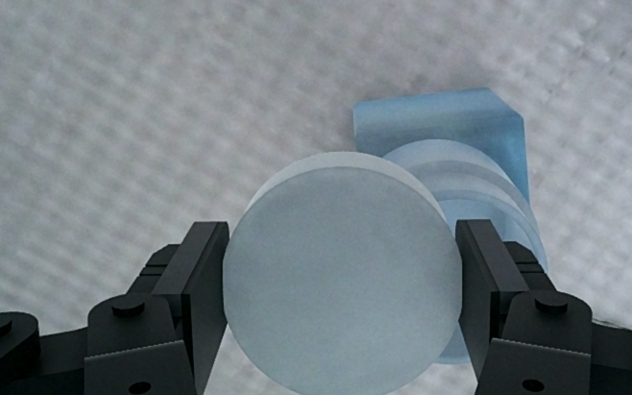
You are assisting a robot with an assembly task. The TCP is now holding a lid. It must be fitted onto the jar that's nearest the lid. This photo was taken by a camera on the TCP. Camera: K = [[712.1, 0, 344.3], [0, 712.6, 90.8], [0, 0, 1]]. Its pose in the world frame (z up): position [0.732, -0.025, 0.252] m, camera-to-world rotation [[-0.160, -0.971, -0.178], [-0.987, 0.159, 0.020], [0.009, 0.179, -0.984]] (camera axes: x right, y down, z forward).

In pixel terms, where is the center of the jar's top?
[455, 280]
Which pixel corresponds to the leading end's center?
[343, 257]
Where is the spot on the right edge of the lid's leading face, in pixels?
[451, 237]
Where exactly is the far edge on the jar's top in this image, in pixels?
[471, 365]
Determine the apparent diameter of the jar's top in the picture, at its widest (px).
188
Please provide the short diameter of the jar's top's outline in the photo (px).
172
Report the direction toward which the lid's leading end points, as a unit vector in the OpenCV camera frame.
[0.02, -0.11, 0.99]
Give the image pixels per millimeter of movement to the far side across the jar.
3.9
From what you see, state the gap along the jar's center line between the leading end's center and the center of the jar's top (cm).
0.5
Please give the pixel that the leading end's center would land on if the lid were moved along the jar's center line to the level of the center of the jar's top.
[343, 248]
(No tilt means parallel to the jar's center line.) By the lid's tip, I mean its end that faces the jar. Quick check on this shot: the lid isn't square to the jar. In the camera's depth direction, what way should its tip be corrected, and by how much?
Toward the camera, 4°
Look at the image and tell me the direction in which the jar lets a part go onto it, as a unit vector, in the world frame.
[0.00, 0.00, -1.00]
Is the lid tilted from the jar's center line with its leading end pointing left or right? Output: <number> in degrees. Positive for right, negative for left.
1
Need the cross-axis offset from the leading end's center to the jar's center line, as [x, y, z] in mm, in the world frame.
[-12.4, -25.3, 0.0]
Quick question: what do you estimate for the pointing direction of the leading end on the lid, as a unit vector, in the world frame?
[-0.08, -0.01, -1.00]
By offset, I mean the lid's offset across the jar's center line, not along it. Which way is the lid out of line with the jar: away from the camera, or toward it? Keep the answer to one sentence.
It is out of line toward the camera.
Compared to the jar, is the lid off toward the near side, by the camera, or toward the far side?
Toward the near side, 13 mm.
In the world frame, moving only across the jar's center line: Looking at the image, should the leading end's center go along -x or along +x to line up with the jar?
-x
